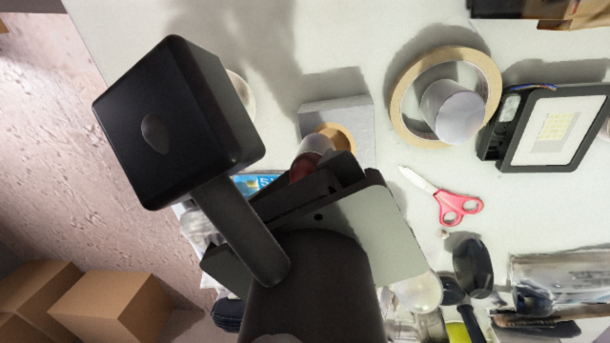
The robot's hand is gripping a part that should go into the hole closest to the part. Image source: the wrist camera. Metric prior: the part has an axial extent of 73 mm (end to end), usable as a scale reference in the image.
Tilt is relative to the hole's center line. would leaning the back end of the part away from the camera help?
yes

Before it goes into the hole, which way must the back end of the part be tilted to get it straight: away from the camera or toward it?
The back end must be tilted 11° away from the camera.

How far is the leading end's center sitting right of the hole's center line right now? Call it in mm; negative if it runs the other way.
-14

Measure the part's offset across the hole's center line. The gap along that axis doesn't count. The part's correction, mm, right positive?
14 mm
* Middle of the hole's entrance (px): [331, 150]
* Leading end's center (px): [317, 156]
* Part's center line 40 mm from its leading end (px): [314, 169]
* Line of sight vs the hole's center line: 27 degrees
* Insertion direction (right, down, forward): [0.13, -0.53, 0.84]
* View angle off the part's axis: 18 degrees
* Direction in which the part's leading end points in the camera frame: [0.12, -0.36, 0.93]
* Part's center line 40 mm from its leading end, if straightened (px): [313, 177]
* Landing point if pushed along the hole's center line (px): [319, 149]
